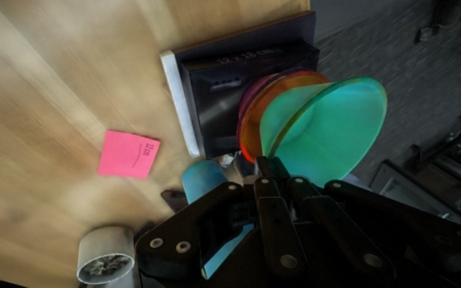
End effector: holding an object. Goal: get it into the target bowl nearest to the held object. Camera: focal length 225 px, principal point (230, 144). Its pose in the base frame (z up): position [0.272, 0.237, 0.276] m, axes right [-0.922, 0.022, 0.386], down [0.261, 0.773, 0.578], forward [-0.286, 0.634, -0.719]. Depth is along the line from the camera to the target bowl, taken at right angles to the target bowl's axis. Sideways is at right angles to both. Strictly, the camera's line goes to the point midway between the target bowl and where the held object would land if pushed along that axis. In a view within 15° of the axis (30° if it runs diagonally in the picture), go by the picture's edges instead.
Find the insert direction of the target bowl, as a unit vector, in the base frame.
[0.00, 0.00, -1.00]
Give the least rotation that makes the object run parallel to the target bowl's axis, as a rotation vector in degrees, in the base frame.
[-1, 2, 0]
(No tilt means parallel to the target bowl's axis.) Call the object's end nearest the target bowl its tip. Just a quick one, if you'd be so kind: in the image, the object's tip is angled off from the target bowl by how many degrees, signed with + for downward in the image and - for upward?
+3°
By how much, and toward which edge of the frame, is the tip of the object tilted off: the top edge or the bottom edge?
3° toward the bottom edge
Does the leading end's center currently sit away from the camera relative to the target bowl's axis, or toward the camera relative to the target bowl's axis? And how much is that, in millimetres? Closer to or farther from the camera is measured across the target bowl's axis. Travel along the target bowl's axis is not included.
toward, 26.6 mm
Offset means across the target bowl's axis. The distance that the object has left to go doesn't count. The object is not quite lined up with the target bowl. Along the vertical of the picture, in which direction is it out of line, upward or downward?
Upward
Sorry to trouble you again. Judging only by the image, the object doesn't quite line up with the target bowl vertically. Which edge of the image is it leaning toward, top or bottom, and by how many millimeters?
Top, 3.7 mm
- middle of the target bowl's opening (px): (289, 125)
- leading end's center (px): (286, 117)
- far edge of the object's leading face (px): (300, 130)
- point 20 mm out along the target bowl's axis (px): (300, 135)
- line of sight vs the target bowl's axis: 50°
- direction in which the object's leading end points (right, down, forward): [-0.42, -0.55, 0.72]
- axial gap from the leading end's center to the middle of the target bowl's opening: 12.6 mm
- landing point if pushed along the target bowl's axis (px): (279, 111)
